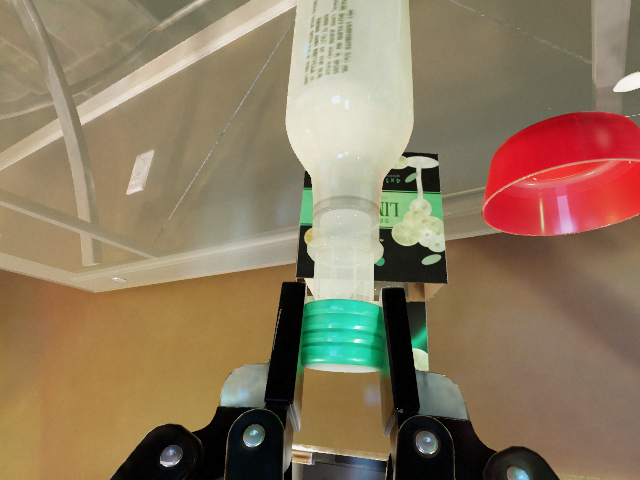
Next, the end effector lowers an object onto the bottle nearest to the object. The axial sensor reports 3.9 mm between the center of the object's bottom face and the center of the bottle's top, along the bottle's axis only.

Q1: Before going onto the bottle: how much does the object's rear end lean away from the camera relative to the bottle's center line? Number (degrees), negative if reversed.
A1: -1
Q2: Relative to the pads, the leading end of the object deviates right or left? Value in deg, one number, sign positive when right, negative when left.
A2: 0
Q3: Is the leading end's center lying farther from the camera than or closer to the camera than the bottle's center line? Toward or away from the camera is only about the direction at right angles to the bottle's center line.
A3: Closer
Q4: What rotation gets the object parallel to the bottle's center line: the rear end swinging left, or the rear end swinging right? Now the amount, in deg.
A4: 0°
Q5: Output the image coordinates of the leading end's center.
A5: (343, 308)
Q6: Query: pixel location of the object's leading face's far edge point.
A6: (342, 317)
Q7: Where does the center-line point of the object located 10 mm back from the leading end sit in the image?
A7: (341, 341)
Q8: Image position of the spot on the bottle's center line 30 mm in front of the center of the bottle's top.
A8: (340, 400)
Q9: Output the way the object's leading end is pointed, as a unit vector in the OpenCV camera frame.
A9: [0.06, -0.92, 0.39]
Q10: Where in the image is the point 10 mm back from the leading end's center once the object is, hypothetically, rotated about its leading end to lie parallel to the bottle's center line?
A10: (341, 341)
